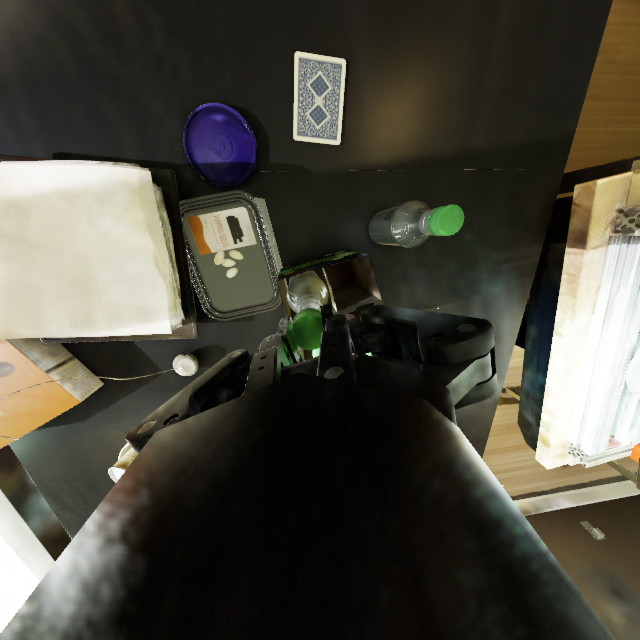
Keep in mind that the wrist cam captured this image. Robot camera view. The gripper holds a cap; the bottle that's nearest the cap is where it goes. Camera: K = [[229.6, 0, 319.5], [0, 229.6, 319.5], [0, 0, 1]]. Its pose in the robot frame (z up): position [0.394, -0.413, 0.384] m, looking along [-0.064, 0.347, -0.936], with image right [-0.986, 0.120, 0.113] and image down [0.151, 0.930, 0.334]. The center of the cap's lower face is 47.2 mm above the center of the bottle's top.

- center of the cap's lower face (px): (310, 324)
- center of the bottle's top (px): (312, 312)
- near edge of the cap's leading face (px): (306, 308)
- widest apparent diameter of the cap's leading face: 34 px
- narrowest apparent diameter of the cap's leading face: 32 px
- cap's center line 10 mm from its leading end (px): (310, 329)
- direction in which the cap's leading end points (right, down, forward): [-0.06, -0.35, 0.94]
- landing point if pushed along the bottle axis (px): (306, 306)

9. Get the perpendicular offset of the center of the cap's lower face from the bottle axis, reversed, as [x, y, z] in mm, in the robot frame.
[-4.5, 7.4, 0.0]

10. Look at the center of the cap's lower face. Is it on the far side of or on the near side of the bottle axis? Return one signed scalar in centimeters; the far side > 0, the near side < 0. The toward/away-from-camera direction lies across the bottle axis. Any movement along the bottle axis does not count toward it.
-0.8

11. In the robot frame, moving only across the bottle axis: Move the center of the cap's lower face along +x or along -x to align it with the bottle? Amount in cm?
-x, 0.4 cm

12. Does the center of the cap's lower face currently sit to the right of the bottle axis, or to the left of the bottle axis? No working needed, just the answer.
left

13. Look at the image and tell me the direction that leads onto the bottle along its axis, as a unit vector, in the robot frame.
[0.00, 0.00, -1.00]
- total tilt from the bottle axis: 3°
